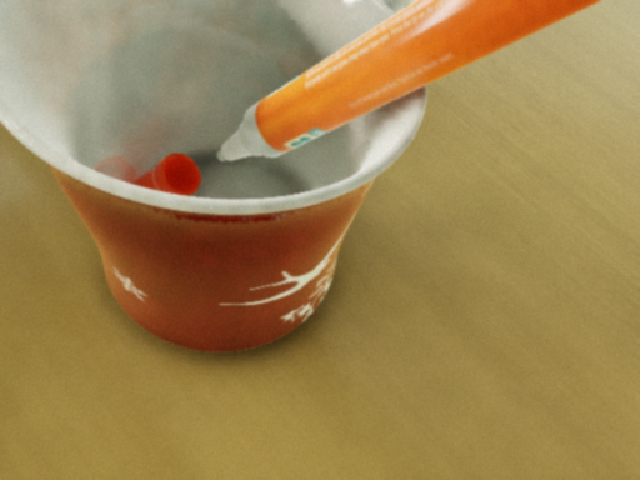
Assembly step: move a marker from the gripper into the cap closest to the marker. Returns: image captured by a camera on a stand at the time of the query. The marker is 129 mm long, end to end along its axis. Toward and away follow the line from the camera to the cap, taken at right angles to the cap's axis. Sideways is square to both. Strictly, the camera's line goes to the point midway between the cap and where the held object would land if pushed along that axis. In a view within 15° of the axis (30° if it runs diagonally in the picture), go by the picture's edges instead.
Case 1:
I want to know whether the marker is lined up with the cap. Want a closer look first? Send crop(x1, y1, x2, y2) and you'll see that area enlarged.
crop(120, 100, 280, 260)
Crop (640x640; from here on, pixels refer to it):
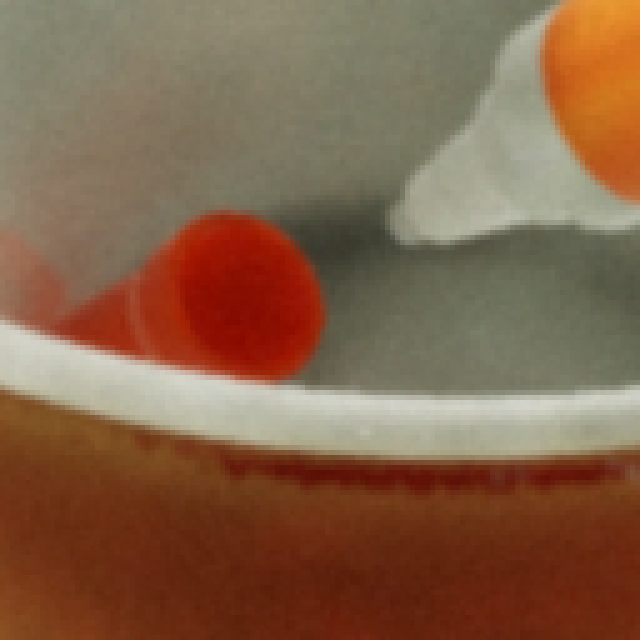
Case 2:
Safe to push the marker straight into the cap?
No. Swing the marker's rear end 2.7° toward the bottom of the picture, pivoting on its leading end. Move the marker 9.3 mm nearer to the camera. Then guide it straight in.
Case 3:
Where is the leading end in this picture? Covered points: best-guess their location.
(401, 227)
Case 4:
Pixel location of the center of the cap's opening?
(247, 297)
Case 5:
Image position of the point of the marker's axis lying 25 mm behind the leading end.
(583, 125)
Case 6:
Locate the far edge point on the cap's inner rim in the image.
(301, 272)
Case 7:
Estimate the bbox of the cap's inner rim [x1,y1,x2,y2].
[179, 226, 311, 368]
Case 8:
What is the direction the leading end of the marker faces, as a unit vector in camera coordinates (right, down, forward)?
[-0.73, 0.17, 0.66]
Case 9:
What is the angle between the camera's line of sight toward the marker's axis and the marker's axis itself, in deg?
39.6°
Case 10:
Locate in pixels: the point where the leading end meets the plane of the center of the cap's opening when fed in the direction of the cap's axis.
(325, 262)
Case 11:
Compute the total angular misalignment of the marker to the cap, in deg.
2.9°
